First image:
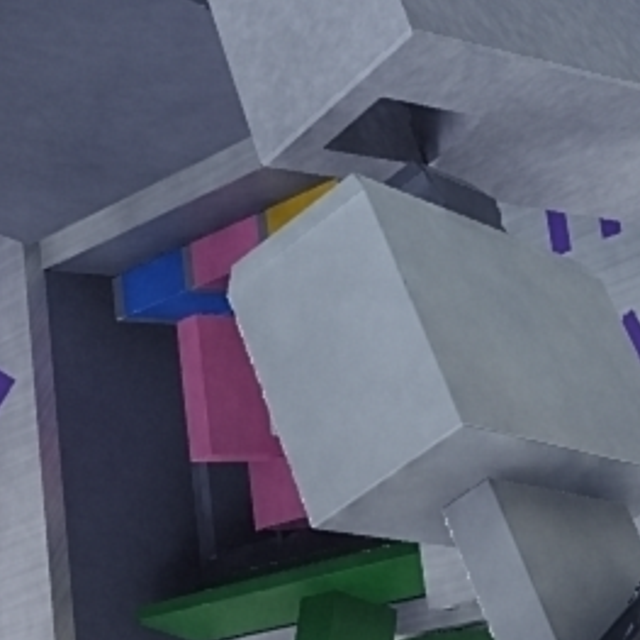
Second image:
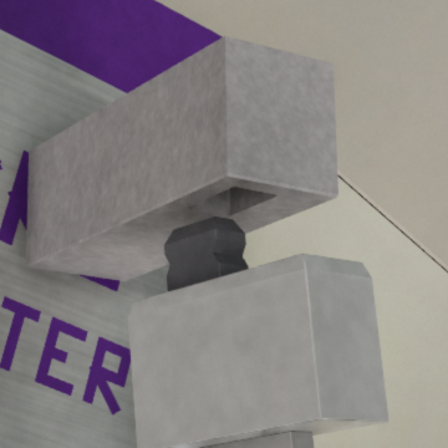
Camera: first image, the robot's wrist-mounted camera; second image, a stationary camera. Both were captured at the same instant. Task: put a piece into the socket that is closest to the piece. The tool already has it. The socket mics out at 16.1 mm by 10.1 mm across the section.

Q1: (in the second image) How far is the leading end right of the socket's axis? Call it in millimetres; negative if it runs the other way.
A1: -5.4
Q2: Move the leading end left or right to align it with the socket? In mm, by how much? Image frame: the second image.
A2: right, 5.4 mm
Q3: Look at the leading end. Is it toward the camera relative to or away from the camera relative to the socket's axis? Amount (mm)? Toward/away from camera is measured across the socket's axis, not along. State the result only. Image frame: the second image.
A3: away, 1.8 mm
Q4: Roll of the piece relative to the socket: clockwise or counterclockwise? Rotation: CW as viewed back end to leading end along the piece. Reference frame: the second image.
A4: clockwise
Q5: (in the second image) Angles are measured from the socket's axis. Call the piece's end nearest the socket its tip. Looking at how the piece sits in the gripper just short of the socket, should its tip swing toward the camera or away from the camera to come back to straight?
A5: Its tip should swing 2° away from the camera.
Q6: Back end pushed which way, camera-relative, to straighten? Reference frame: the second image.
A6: Toward the camera.
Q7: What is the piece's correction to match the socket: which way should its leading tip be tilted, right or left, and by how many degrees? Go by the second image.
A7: Right, 4 degrees
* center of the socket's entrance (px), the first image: (405, 133)
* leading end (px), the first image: (424, 183)
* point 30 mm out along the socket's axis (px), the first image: (495, 379)
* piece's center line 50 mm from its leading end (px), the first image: (604, 592)
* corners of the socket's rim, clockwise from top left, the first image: (321, 148), (381, 96), (486, 117), (427, 166)
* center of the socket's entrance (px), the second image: (231, 201)
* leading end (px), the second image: (202, 224)
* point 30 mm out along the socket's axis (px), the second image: (234, 361)
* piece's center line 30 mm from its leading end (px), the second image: (217, 384)
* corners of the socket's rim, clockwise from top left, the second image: (185, 208), (234, 186), (279, 195), (229, 216)
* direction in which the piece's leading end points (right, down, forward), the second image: [-0.08, -0.96, 0.27]
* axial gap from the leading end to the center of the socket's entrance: 3.7 mm
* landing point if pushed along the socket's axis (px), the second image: (202, 205)
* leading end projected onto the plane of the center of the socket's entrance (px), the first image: (414, 155)
